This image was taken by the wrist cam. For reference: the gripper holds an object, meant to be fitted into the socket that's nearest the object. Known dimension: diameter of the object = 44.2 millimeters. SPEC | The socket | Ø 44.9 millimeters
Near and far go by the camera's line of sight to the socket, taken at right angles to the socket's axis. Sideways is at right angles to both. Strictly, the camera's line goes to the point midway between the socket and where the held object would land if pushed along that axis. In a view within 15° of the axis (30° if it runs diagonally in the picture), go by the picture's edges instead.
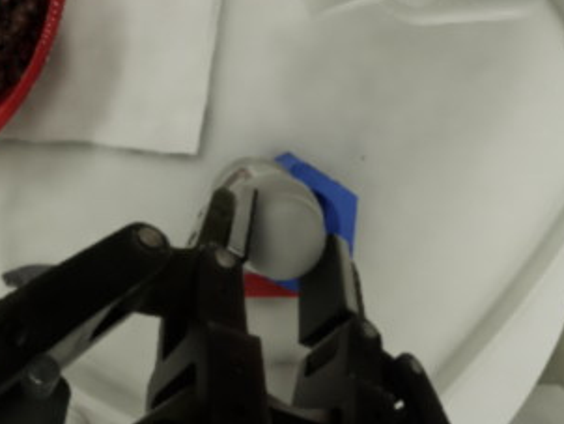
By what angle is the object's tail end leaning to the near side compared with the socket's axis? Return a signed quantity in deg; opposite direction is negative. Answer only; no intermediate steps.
2

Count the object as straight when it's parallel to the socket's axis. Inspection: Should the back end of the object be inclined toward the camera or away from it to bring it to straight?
The back end should be inclined 2° away from the camera.

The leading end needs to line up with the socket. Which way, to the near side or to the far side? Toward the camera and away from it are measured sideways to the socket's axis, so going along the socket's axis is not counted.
far side

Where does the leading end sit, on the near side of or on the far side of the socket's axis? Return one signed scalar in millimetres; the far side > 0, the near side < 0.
-27

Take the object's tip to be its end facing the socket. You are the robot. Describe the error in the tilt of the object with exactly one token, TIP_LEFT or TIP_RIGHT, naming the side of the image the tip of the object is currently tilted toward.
TIP_LEFT

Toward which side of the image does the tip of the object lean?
Left

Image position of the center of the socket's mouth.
[298, 230]

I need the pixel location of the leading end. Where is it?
[253, 201]

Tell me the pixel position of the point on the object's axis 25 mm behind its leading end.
[262, 212]

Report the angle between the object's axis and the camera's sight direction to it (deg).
14

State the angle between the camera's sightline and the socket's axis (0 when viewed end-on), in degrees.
22

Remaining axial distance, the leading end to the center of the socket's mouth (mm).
Unclear from this far: probably 0 to 20 mm. A closer look would settle it.

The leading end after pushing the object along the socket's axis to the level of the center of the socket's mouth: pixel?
[253, 199]

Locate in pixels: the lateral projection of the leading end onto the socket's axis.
[300, 233]
